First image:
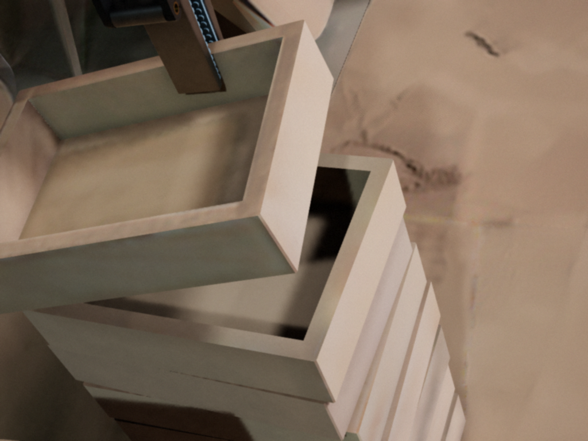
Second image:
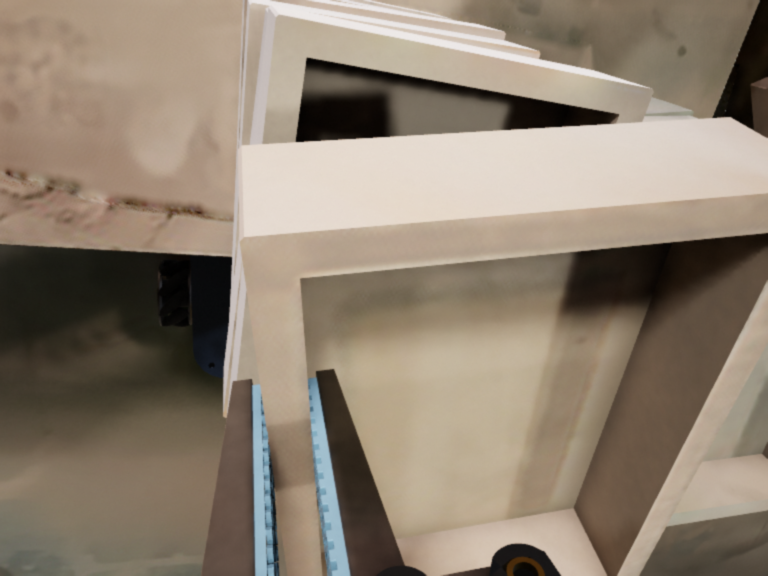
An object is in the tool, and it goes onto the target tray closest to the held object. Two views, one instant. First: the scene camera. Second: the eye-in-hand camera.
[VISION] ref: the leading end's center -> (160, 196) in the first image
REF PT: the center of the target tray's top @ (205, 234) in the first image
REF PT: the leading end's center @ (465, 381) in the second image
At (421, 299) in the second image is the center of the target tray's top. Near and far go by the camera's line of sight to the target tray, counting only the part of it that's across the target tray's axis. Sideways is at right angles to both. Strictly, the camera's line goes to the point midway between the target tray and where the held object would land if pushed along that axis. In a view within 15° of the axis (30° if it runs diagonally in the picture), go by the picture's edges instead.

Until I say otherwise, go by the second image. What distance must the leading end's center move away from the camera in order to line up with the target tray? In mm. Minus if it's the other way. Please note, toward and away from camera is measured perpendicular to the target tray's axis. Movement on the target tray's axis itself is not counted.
-12

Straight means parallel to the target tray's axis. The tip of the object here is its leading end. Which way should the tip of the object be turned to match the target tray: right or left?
Left

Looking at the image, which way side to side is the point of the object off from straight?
Right

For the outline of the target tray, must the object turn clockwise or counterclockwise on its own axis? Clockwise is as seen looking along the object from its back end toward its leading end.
clockwise

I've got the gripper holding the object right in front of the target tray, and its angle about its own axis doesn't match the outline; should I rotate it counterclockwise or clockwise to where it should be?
Rotate it 11.9° clockwise.

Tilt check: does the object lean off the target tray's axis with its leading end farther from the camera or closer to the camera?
closer

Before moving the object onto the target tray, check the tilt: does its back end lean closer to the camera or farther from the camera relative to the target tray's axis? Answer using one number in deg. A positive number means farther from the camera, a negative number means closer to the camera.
6.8

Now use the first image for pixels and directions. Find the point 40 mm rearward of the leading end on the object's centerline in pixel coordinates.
(120, 143)

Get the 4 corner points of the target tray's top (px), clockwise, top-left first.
(122, 136), (394, 158), (316, 362), (17, 309)

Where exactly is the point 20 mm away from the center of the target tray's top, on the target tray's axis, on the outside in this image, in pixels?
(193, 210)

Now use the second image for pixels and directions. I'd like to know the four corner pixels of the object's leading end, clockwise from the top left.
(237, 144), (731, 115), (582, 503), (291, 554)

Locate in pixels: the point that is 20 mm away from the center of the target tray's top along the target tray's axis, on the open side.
(437, 327)

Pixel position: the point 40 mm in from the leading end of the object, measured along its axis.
(507, 482)

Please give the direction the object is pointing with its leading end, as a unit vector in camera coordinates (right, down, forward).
[-0.20, -0.59, 0.78]

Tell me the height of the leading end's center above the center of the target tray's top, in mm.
38 mm

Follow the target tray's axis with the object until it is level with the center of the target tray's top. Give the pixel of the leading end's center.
(432, 322)

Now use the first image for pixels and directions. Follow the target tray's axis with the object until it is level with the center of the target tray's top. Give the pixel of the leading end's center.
(185, 241)

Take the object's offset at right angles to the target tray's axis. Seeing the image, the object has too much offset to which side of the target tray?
The left

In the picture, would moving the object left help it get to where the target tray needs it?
No
